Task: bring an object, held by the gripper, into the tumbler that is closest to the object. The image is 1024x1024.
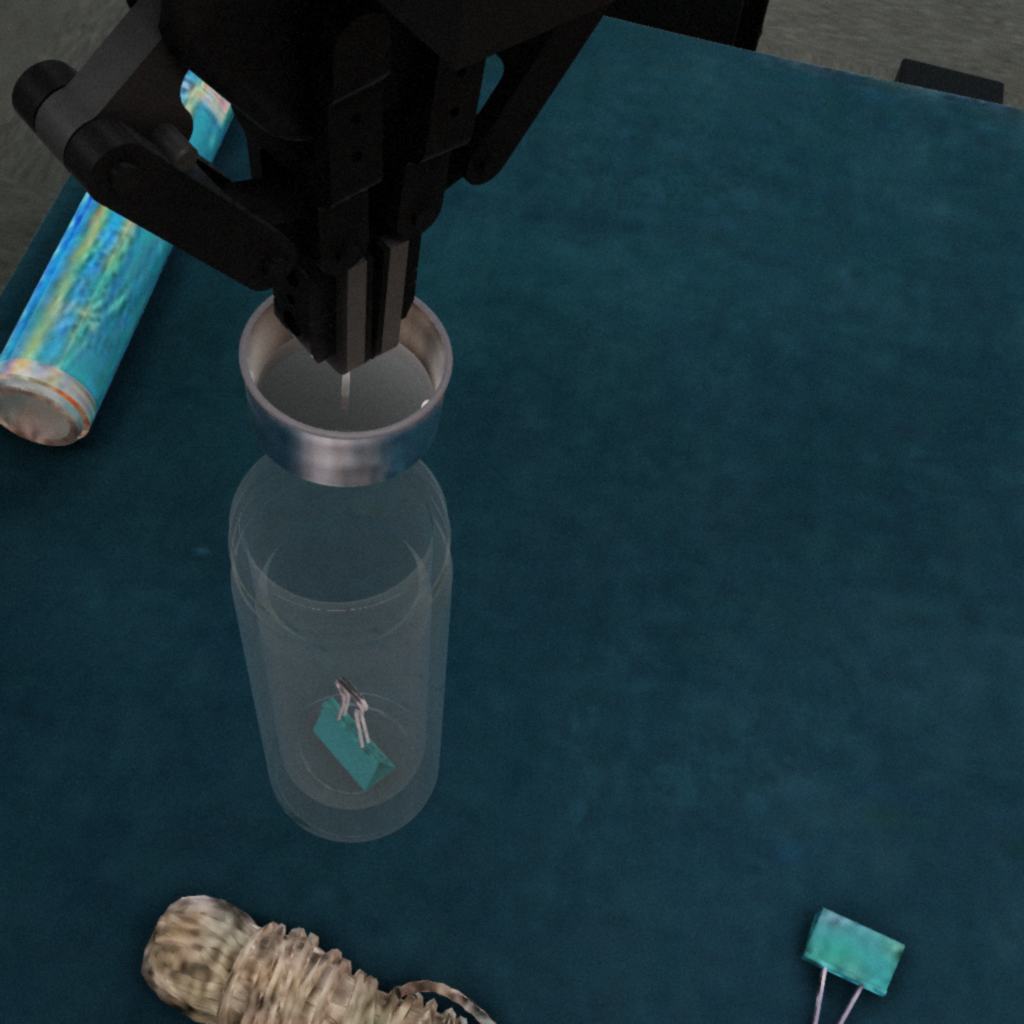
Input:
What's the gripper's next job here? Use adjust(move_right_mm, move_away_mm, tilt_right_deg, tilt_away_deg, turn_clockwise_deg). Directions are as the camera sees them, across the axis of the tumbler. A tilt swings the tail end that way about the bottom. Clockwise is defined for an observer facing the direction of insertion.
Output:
adjust(-3.0, 2.2, -3, -2, 0)
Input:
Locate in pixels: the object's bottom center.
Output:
(344, 409)
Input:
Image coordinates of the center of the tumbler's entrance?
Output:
(339, 516)
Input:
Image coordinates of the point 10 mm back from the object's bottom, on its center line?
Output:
(345, 383)
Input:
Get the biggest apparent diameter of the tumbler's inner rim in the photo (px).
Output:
193 px
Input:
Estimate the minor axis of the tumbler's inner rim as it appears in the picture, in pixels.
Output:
163 px
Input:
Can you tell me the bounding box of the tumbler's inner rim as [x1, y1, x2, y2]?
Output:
[241, 437, 434, 601]
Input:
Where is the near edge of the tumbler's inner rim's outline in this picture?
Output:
(343, 601)
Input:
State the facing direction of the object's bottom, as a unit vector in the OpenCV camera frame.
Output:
[-0.12, 0.56, 0.82]
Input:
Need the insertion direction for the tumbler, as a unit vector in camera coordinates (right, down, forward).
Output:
[-0.07, 0.53, 0.85]
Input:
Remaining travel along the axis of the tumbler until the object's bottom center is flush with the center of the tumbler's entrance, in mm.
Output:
54.3 mm
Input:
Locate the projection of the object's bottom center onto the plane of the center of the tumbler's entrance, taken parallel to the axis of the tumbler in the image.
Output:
(350, 522)
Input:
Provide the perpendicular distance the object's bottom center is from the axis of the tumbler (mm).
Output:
3.8 mm
